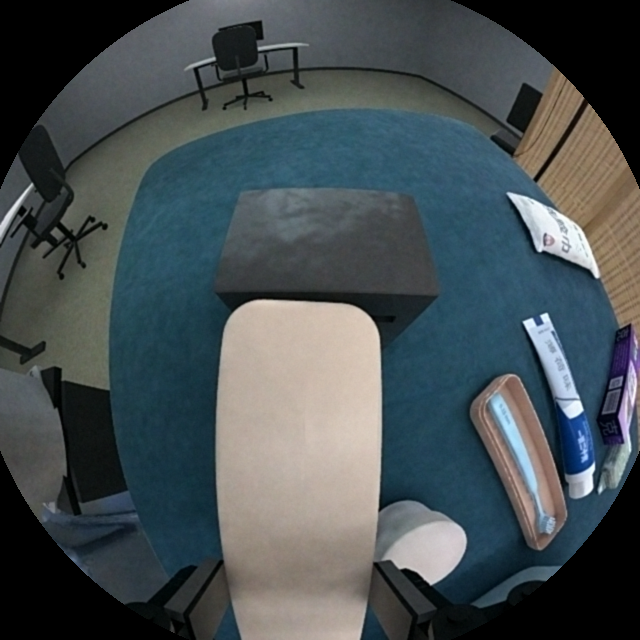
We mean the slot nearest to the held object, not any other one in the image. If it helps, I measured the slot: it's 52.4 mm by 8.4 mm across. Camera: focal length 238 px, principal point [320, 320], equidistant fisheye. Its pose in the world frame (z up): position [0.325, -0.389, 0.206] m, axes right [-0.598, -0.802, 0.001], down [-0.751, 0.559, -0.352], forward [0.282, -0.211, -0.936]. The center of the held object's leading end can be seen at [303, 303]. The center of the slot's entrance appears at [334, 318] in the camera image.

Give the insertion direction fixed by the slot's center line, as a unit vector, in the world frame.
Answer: [0.79, -0.61, 0.00]

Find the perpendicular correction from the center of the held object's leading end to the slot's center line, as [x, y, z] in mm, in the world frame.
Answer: [-7.2, -9.4, -20.6]

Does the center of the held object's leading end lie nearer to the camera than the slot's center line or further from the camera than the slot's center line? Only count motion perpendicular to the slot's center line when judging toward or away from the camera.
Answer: Nearer

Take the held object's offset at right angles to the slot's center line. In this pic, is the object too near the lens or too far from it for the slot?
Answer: Too near

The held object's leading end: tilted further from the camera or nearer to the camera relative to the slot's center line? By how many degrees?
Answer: 2 deg nearer

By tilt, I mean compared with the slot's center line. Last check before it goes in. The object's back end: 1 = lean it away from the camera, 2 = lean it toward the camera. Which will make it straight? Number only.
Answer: 2

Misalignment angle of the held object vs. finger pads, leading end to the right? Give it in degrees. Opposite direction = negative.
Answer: 0

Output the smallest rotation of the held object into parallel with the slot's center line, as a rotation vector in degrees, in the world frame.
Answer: [1, 1, 0]

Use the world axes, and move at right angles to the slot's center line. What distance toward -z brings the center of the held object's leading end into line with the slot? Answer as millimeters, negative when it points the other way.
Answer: 20.6

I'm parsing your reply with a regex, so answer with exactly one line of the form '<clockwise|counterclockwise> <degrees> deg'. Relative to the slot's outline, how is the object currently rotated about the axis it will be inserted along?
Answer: clockwise 5 deg

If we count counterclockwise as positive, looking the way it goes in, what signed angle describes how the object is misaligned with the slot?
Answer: -5°
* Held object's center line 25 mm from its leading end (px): [300, 379]
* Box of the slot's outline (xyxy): [270, 313, 398, 322]
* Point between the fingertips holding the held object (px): [299, 590]
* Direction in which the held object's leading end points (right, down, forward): [0.02, -0.95, 0.32]
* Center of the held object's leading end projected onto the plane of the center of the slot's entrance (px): [303, 296]
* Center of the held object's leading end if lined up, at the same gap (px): [334, 324]
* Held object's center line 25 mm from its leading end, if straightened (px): [300, 378]
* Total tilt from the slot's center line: 2 deg
